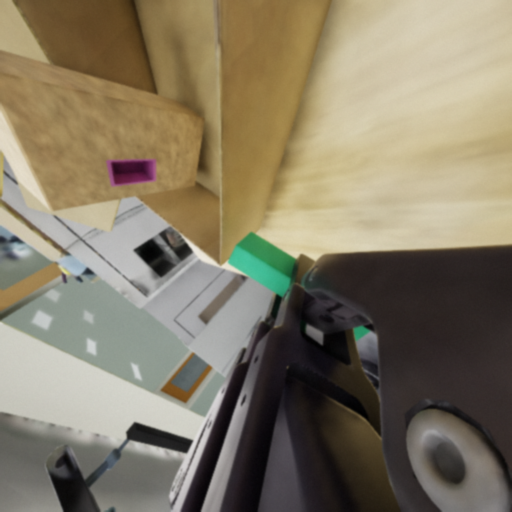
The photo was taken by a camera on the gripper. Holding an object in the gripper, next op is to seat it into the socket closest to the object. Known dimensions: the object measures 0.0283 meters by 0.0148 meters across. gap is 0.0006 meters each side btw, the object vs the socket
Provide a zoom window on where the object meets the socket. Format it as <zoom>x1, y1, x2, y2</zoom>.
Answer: <zoom>50, 90, 320, 360</zoom>
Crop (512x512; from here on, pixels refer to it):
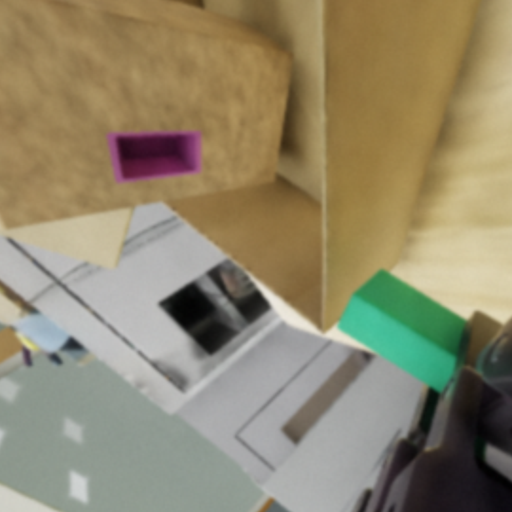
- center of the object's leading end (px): [360, 295]
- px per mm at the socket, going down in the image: 2.5
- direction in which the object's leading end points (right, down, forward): [-0.85, -0.53, 0.03]
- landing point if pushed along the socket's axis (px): [167, 147]
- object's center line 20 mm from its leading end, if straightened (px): [405, 330]

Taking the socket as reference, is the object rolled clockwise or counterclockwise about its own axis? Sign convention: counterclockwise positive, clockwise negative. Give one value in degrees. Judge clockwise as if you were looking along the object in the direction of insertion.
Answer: -11

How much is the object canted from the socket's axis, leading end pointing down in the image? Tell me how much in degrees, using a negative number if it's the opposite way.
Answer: 6

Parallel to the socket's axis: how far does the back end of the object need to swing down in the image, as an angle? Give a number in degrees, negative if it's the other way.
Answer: 6

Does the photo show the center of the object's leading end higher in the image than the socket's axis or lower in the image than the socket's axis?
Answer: higher

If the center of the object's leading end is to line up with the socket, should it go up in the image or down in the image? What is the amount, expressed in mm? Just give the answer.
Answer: 4 mm down

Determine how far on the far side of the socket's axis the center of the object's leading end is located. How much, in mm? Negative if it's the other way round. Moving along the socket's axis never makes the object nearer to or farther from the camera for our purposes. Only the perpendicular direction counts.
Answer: 0

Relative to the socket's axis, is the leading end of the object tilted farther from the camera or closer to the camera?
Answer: closer

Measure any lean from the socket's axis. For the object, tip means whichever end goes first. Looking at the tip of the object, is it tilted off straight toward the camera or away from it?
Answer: Toward

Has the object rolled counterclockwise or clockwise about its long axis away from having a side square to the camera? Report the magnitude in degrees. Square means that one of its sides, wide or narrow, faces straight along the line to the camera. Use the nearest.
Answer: 29° counterclockwise
